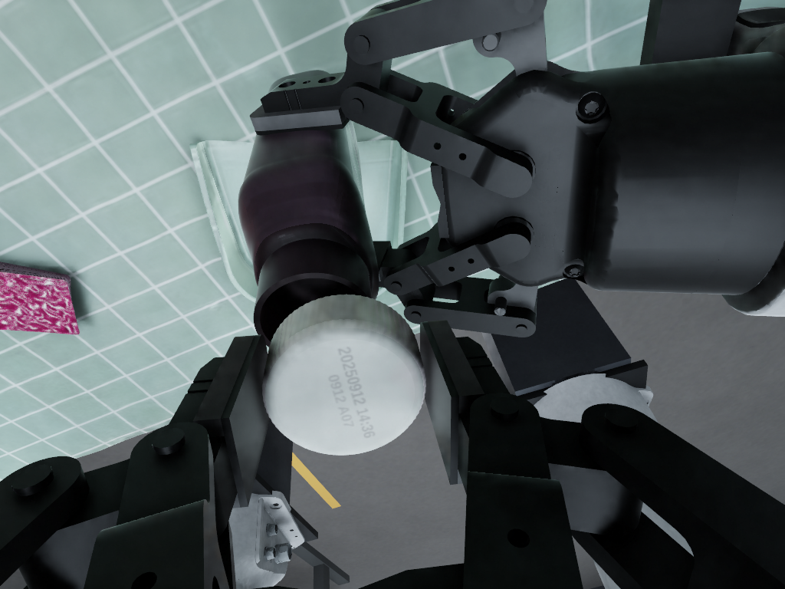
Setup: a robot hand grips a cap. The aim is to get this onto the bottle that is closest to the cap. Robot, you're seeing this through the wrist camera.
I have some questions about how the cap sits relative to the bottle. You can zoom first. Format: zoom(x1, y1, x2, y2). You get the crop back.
zoom(170, 190, 460, 480)
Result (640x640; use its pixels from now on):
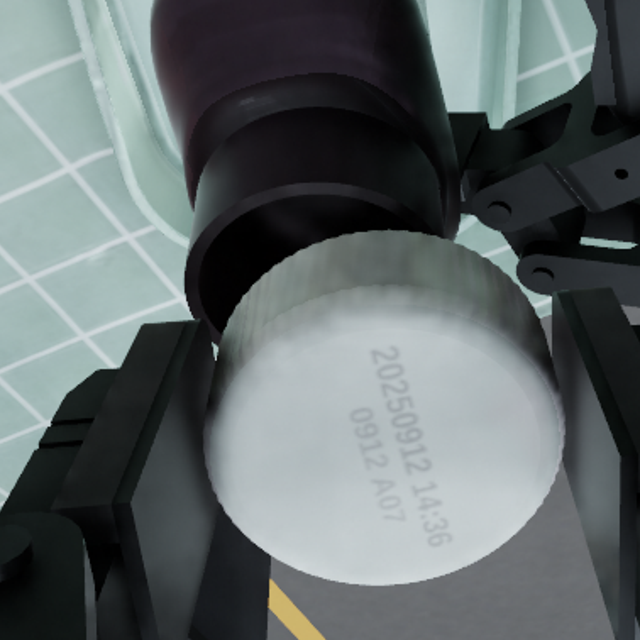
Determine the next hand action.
Tilt the cap's back end 13° away from the camera, pivoting on its leading end. Shift the cap 8.2 mm left and 3.5 mm toward the camera. Then guide it straight on.
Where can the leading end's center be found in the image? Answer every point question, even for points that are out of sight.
[385, 376]
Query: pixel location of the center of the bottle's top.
[319, 289]
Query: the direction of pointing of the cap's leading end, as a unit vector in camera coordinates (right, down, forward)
[-0.11, -0.44, 0.89]
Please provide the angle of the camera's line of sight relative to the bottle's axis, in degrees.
42°
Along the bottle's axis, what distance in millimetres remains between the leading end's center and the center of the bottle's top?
12.9 mm
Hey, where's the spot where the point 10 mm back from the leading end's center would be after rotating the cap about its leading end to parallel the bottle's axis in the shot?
[389, 438]
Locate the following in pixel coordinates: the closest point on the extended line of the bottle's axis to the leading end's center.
[318, 359]
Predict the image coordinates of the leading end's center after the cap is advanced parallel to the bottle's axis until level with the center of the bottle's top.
[381, 306]
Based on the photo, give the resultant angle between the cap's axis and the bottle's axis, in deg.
13°
